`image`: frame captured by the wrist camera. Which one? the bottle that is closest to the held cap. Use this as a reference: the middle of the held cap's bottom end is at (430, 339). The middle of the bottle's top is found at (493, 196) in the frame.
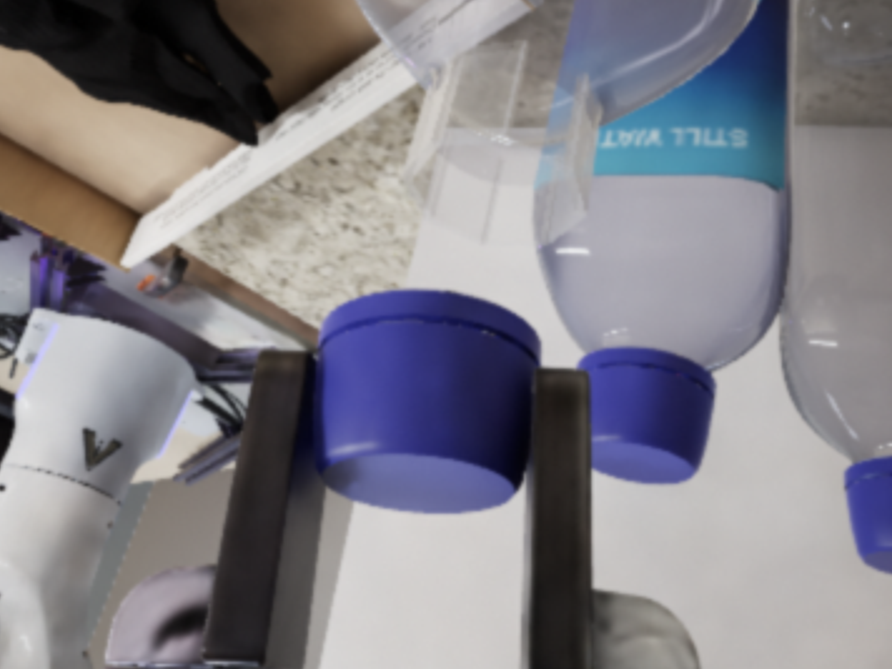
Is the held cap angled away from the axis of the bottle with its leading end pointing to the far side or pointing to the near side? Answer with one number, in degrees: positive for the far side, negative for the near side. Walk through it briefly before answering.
If it were straight, the held cap would be seen about 64° from end-on
It's seen about 63° from end-on
Its rear end leans 64 - 63 = 1° to the near side, so its leading end points to the far side
So: 1

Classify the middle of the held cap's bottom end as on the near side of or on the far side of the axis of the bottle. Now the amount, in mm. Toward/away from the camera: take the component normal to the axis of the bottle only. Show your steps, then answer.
Leading end at (430, 339), bottle at (493, 196)
Gap along the axis ≈ 16.7 mm
Pushed straight on, it lands at (453, 244)
Its miss has a component of 55.2 px to the far side
Scale that way ≈ 3.85 px/mm
Offset = 55.2 / 3.85 = 14.3 mm
So: 14.3 mm to the far side

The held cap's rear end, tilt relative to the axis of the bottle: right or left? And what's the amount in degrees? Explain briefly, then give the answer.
Leading end at (430, 339)
20 mm back along its center line: (419, 475)
If it were straight, that would be at (398, 473)
The difference has a component of 20.5 px right
At about 7.63 px/mm, that's 20.5 / 7.63 = 2.7 mm
Its rear end leans asin(2.7 / 20) = 8° that way, so its leading end points left
So: 8 deg right

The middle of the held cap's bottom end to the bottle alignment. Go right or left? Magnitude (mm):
4.2 mm right
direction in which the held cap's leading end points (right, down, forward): [0.07, -0.84, 0.53]
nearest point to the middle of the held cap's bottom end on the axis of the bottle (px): (471, 298)
